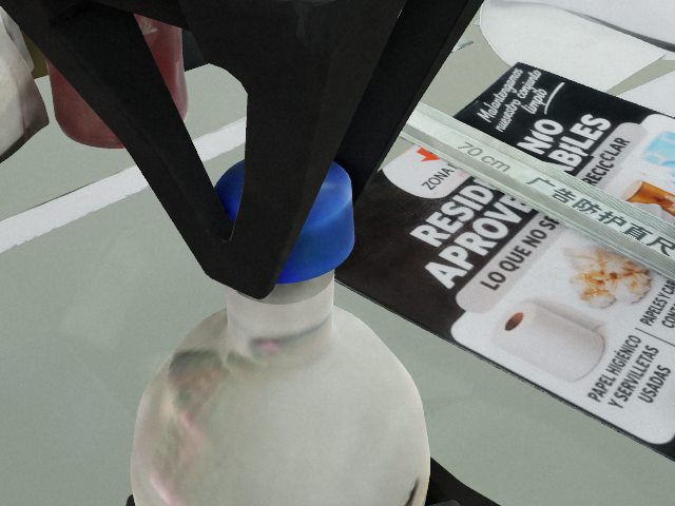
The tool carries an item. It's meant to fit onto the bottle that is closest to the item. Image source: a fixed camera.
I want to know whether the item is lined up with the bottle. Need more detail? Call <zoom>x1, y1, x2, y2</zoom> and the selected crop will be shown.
<zoom>180, 160, 440, 420</zoom>
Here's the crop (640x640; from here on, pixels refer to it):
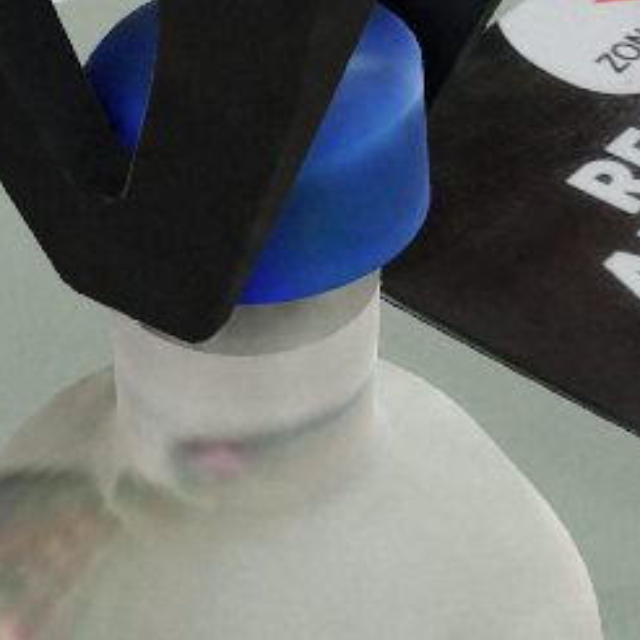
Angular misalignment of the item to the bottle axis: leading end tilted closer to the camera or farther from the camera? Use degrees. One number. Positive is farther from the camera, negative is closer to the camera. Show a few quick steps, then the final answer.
If it were straight, the item would be seen about 52° from end-on
It's seen about 55° from end-on
Its back end leans 55 - 52 = 3° farther from the camera, so its leading end points closer to the camera
Final answer: -3
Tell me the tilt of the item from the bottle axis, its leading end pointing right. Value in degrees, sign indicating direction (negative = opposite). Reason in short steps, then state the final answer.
Leading end at (265, 201)
10 mm back along its center line: (253, 103)
If it were straight, that would be at (265, 106)
The difference has a component of 11.3 px left
At about 12.11 px/mm, that's 11.3 / 12.11 = 0.9 mm
Its back end leans asin(0.9 / 10) = 5° that way, so its leading end points right
Final answer: 5
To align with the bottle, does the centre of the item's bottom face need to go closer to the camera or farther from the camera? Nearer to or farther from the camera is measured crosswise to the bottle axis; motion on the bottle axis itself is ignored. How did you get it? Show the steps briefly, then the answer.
Leading end at (265, 201), bottle at (244, 264)
Gap along the axis ≈ 7.9 mm
Pushed straight on, it lands at (266, 272)
Its miss has a component of 8.0 px closer to the camera
Scale that way ≈ 7.24 px/mm
Offset = 8.0 / 7.24 = 1.1 mm
Final answer: Farther
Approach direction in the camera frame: [-0.03, 0.78, 0.62]
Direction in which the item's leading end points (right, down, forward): [0.06, 0.80, 0.59]
